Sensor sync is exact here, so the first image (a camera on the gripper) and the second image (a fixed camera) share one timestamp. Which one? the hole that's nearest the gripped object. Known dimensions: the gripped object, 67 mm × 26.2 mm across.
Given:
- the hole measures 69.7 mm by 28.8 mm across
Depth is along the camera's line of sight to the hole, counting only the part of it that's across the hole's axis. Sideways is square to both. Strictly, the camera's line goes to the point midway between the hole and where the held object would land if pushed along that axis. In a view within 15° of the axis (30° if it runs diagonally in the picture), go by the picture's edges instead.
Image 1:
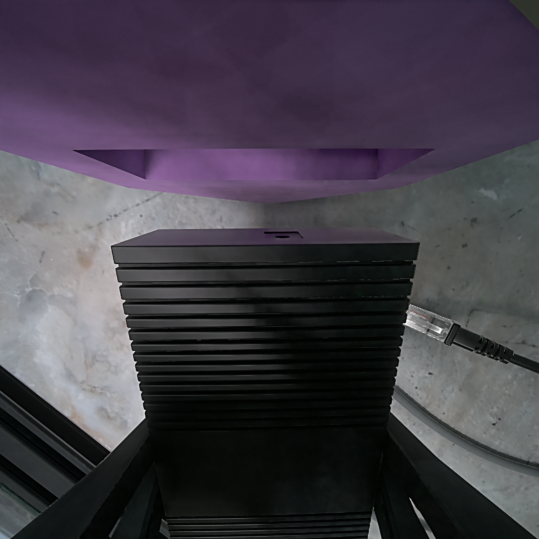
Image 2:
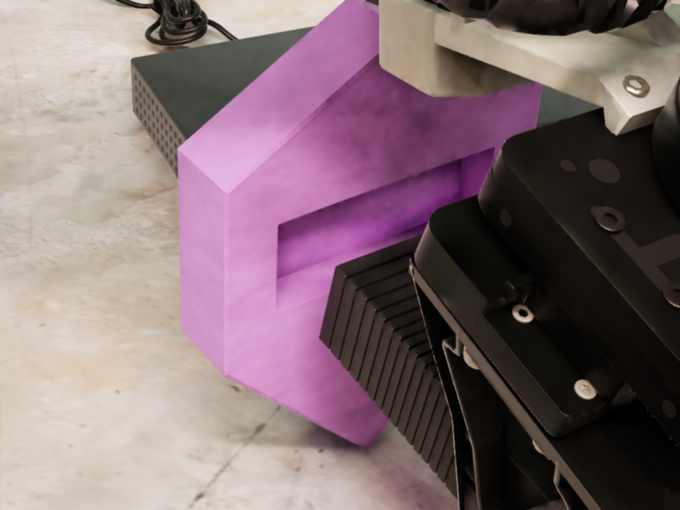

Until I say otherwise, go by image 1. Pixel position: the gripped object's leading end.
(266, 234)

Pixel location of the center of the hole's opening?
(256, 168)

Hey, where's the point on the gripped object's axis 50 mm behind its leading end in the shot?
(268, 388)

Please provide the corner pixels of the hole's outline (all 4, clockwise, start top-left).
(69, 149), (437, 148), (375, 180), (147, 180)

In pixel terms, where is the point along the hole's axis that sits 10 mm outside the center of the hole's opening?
(256, 209)

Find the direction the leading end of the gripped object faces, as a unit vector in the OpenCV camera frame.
[-0.01, -0.95, -0.30]

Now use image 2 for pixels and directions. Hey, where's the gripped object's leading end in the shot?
(432, 262)

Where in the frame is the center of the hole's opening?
(387, 228)

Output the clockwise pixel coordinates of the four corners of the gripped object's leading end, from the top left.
(335, 264), (541, 190), (516, 260), (318, 338)

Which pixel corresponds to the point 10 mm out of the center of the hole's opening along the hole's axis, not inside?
(410, 247)

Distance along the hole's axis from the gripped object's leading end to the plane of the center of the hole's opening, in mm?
16.3 mm

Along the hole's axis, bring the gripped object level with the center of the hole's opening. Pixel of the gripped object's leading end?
(394, 230)

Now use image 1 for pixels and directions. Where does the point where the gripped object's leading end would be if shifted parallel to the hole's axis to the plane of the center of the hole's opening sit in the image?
(266, 169)

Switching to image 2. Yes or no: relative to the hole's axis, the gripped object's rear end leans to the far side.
yes

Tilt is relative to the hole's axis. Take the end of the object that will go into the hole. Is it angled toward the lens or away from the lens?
Toward the lens

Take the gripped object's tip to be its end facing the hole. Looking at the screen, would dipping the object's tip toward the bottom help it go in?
Yes

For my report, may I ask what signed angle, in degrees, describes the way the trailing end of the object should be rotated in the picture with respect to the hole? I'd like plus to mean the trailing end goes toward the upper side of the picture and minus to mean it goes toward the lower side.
+5°

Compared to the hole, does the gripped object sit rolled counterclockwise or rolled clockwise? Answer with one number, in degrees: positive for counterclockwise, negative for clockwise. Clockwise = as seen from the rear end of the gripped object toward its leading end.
-2

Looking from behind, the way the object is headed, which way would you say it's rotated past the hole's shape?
Clockwise.

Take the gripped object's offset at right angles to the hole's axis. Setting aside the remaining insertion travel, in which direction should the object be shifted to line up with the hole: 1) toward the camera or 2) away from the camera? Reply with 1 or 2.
1

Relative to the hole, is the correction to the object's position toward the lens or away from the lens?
Toward the lens

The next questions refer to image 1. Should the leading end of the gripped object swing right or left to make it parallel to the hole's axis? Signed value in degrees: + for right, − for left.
1

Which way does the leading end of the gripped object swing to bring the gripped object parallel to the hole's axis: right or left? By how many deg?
right, 1°

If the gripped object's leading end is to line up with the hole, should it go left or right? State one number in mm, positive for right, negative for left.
-2.6

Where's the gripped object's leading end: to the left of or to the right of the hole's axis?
right
